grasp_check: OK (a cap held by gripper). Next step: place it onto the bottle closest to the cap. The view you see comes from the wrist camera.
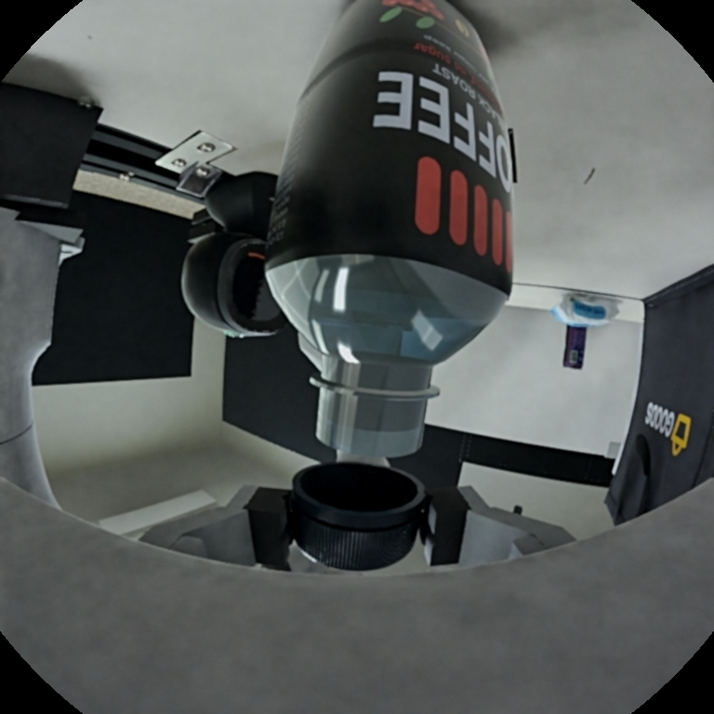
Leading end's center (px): [358, 483]
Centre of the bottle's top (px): [369, 436]
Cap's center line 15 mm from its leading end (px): [354, 525]
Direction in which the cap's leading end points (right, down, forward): [0.08, -1.00, -0.01]
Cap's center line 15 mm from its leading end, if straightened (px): [353, 523]
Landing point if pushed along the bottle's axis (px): [363, 447]
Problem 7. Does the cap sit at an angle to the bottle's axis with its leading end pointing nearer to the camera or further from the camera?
Further
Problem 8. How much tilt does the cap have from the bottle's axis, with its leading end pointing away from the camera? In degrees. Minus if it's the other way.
4
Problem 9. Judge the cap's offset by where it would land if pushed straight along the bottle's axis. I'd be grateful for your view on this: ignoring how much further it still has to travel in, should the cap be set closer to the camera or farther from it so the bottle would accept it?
farther
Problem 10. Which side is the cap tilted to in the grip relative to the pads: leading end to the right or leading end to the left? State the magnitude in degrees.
Right, 4 degrees
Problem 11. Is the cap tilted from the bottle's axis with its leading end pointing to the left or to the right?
Left
